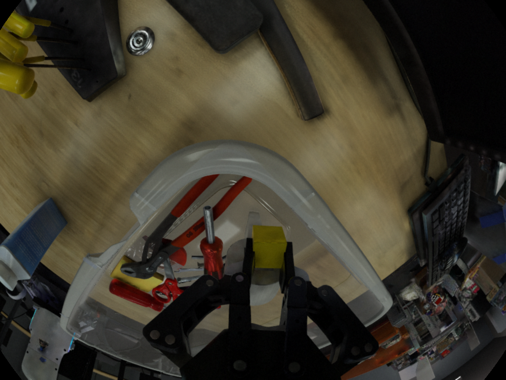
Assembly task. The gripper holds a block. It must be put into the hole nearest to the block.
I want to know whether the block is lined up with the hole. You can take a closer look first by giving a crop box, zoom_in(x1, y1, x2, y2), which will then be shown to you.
zoom_in(200, 190, 310, 300)
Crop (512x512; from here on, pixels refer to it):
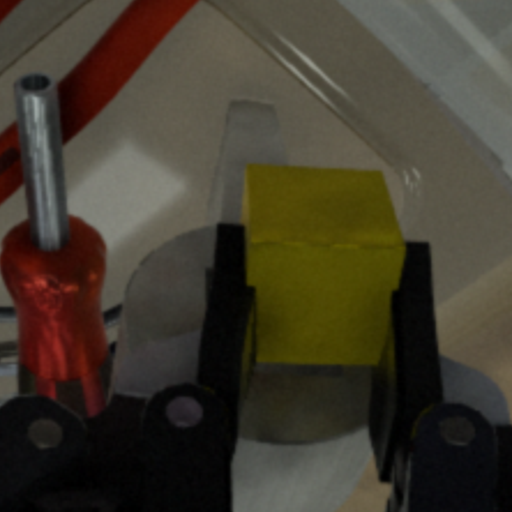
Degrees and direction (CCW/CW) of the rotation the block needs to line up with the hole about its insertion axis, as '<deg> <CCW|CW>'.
2 CCW
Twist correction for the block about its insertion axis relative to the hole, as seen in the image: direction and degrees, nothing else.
counterclockwise 2°
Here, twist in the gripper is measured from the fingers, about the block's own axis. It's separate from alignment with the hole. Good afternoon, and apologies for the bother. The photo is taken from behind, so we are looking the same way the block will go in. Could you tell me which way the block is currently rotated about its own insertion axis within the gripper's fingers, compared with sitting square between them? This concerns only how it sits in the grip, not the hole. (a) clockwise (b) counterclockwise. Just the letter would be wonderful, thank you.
b
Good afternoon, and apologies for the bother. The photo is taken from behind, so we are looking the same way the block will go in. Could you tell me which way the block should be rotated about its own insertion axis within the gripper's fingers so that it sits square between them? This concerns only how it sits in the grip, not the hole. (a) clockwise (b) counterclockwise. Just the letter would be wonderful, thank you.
a
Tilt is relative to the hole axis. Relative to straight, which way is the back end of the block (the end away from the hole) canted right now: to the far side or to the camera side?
Far side
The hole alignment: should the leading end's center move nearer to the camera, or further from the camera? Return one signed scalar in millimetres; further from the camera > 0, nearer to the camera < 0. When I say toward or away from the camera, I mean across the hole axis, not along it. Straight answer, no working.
9.0
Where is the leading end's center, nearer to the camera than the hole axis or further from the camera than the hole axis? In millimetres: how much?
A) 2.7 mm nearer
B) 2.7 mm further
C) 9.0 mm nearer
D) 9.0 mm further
C
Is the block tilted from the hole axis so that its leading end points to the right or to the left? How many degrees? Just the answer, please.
Right, 8°
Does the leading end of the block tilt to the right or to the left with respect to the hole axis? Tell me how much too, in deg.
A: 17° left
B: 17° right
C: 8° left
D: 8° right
D
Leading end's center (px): [304, 319]
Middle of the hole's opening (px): [271, 321]
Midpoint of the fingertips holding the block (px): [315, 275]
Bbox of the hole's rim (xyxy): [205, 267, 343, 377]
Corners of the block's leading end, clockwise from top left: [234, 275], [363, 281], [382, 366], [237, 362]
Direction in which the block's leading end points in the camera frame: [-0.09, 0.94, 0.33]
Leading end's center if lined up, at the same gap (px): [285, 277]
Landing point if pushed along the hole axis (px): [289, 362]
